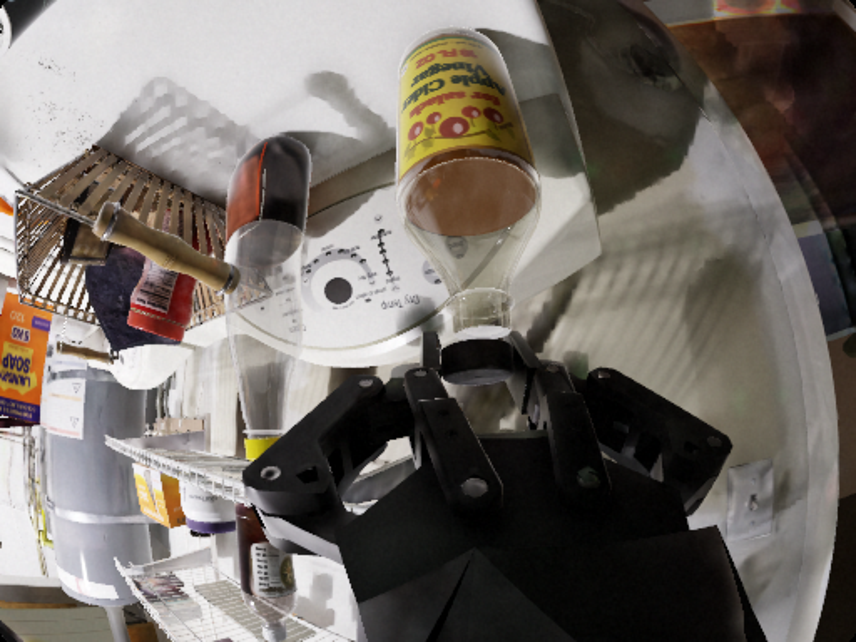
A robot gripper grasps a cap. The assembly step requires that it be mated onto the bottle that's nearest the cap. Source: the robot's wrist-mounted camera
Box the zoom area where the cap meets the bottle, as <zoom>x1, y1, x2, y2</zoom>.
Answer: <zoom>400, 270, 570, 440</zoom>
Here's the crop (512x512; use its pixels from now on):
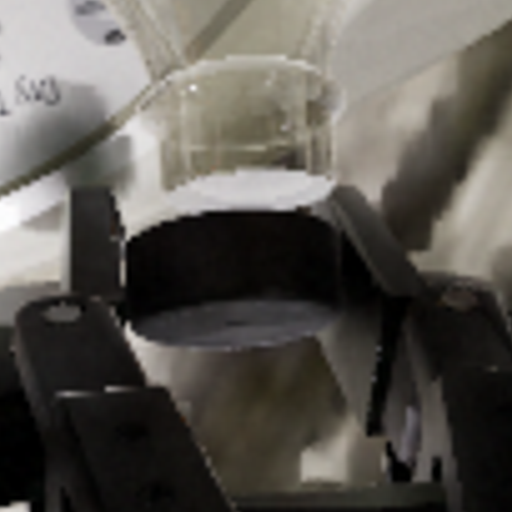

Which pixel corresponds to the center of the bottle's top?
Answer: (249, 195)

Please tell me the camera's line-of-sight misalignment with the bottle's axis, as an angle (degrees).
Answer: 75.5

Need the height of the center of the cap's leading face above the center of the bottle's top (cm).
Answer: 0.6

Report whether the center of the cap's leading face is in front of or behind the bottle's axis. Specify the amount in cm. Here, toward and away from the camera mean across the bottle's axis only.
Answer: Unclear from this view: probably between 0.3 cm in front and 0.9 cm behind. A closer look or another angle would help.

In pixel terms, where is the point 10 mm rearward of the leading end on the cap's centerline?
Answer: (235, 314)

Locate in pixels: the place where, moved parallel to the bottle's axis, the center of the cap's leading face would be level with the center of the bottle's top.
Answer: (227, 205)

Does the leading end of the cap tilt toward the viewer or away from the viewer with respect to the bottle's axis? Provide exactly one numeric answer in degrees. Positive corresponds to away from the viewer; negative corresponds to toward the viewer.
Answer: 6.4

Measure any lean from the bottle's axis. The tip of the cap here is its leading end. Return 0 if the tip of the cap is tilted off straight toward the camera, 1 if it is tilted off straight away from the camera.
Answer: 1

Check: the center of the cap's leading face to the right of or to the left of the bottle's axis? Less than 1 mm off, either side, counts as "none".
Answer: left

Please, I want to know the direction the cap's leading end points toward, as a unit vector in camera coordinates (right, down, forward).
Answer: [-0.02, -0.92, 0.40]
